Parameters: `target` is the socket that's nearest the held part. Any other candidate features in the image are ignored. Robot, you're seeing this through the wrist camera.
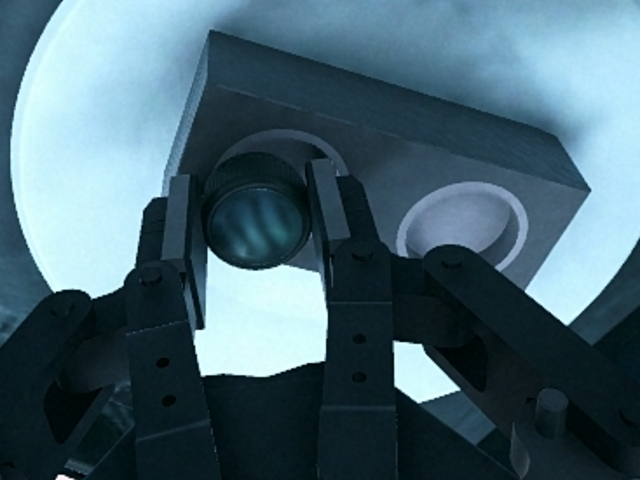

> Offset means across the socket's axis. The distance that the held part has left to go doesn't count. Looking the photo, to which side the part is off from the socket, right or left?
Left

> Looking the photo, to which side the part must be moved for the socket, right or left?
Right

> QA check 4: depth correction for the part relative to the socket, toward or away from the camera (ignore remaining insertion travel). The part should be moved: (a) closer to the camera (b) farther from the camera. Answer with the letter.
b

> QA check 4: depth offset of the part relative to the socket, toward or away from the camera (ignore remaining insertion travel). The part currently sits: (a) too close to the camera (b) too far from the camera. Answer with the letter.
a

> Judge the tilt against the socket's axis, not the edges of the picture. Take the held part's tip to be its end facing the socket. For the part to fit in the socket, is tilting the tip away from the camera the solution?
No
